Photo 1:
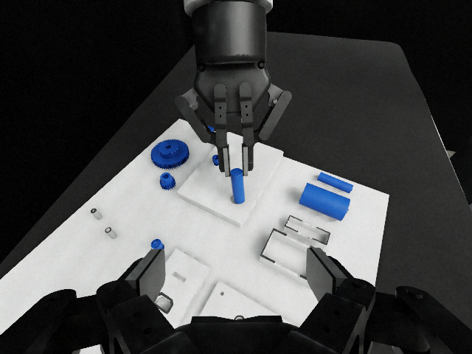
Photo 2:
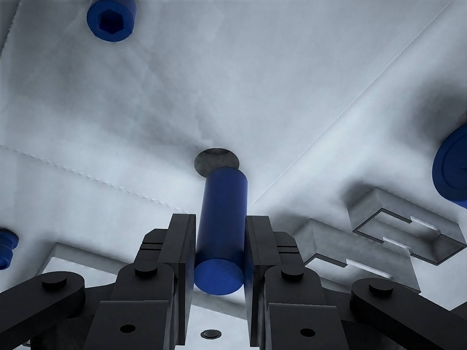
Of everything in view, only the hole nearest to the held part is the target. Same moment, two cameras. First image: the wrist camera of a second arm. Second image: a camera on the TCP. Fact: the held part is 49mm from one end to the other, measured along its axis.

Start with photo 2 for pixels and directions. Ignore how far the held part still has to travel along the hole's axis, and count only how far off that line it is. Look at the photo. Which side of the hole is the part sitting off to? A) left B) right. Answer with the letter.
B

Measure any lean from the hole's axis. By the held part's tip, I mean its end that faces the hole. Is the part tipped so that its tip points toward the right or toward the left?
Its tip points toward the right.

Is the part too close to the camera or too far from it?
Too far

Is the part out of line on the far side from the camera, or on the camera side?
On the far side from the camera, 5.2 mm.

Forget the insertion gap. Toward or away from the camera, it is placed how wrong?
Too far away from the camera

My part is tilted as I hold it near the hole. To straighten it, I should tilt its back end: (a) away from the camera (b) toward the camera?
a

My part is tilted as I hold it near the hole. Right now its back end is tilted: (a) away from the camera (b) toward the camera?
b
